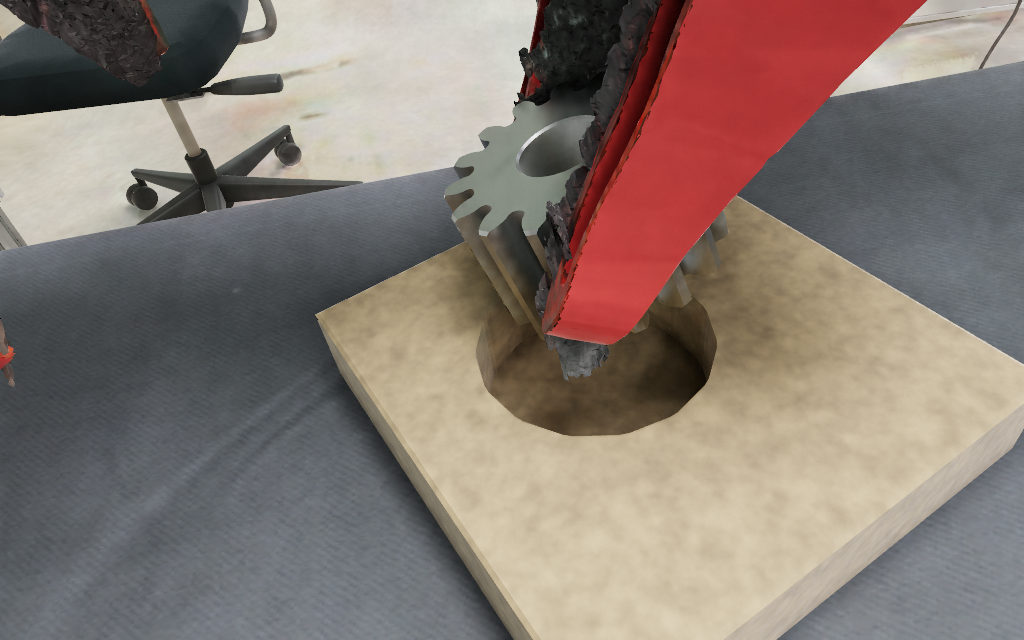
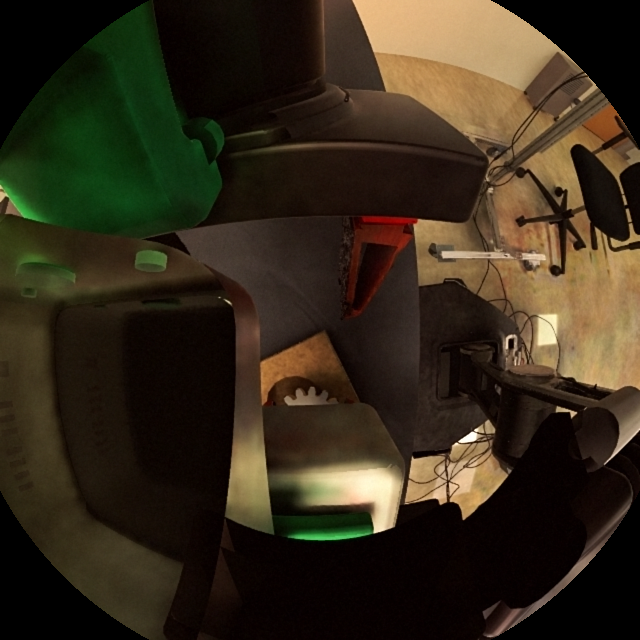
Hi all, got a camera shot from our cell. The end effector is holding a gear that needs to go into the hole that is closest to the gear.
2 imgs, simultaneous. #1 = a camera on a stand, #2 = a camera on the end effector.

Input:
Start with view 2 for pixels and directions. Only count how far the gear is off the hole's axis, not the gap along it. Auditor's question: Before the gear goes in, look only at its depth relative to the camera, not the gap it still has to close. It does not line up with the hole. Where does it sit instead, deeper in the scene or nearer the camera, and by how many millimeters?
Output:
Deeper in the scene, 2.7 mm

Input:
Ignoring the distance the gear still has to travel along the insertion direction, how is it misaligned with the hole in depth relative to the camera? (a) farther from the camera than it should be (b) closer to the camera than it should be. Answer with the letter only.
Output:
a

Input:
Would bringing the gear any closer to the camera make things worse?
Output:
No

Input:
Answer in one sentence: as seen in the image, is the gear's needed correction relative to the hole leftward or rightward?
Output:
Its needed correction is leftward.

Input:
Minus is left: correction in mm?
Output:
-12.4 mm

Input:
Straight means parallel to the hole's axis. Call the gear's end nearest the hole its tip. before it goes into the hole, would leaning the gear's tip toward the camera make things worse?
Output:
no

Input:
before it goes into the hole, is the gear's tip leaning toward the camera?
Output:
no

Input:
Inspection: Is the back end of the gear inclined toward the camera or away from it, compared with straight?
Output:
The back end is inclined 17° toward the camera.
